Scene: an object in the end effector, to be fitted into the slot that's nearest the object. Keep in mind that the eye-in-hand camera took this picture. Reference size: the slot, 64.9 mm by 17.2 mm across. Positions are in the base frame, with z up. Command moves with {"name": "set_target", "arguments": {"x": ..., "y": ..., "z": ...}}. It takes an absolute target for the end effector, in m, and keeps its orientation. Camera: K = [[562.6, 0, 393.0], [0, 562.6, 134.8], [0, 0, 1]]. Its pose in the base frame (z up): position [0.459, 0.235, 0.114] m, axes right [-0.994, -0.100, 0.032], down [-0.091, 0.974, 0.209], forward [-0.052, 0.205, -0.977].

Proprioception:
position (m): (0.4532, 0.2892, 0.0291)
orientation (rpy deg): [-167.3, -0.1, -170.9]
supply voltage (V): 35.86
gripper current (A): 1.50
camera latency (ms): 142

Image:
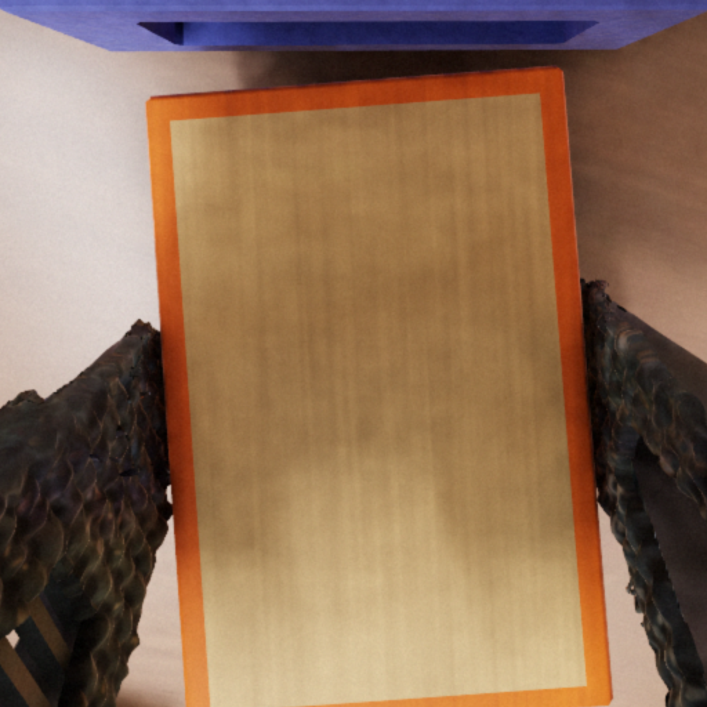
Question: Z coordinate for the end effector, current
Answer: 0.0291 m

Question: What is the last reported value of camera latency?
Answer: 142 ms

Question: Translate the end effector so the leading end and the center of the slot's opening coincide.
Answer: {"name": "set_target", "arguments": {"x": 0.4515, "y": 0.2806, "z": 0.0331}}
